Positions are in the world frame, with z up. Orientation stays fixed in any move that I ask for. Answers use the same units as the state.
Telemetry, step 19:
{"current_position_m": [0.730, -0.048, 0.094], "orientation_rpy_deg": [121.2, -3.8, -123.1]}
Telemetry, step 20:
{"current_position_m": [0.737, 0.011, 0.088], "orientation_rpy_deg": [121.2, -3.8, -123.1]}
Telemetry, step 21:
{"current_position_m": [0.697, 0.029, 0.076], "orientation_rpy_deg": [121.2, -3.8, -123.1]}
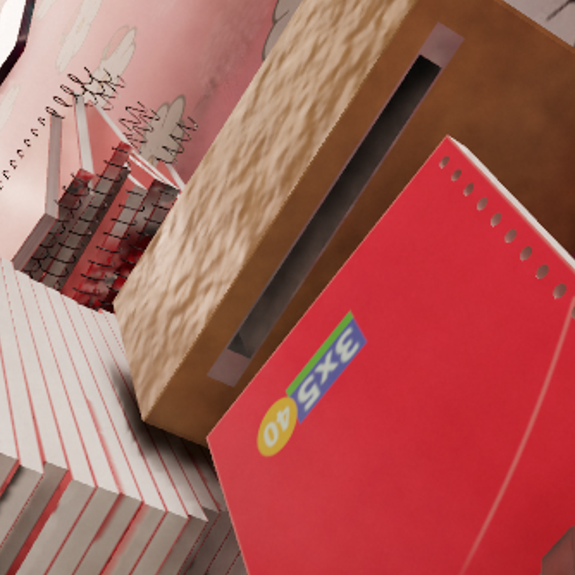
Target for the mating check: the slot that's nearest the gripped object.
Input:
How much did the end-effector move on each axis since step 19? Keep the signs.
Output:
[-0.033, 0.077, -0.018]
